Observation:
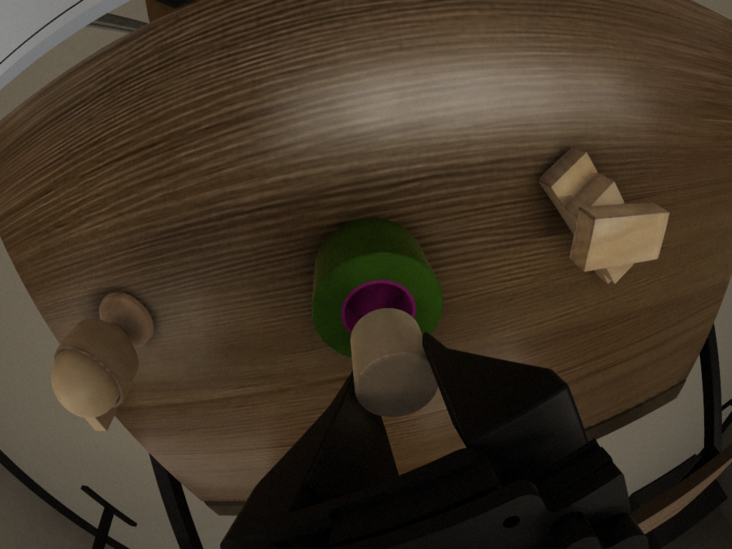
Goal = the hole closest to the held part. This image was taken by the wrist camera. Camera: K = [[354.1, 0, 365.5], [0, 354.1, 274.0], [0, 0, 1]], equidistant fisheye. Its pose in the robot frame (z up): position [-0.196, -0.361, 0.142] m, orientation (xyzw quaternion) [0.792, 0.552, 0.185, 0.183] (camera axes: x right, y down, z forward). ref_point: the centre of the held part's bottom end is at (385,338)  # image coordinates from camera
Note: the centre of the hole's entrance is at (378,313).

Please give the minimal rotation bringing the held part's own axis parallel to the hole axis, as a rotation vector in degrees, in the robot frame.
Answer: [1, 6, 0]

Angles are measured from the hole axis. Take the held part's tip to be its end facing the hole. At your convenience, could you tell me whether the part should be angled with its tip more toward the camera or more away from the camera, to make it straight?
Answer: Toward

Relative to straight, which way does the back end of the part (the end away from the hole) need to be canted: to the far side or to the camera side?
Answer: Far side

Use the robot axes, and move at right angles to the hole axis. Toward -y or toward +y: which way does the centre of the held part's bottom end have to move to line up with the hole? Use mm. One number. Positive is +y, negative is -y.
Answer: -0.6

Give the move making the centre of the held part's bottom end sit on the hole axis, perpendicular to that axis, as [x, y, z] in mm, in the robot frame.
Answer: [-0.7, -0.6, 0.0]

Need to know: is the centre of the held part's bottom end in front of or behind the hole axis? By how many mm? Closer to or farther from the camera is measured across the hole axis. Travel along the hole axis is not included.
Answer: 0.6 mm behind

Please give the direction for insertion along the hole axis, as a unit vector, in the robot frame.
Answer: [0.00, 0.00, -1.00]
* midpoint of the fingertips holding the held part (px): (399,363)
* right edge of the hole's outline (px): (413,305)
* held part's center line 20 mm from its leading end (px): (392,369)
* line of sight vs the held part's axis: 35 degrees
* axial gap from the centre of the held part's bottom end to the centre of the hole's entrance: 17.4 mm
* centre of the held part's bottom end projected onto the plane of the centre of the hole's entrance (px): (380,314)
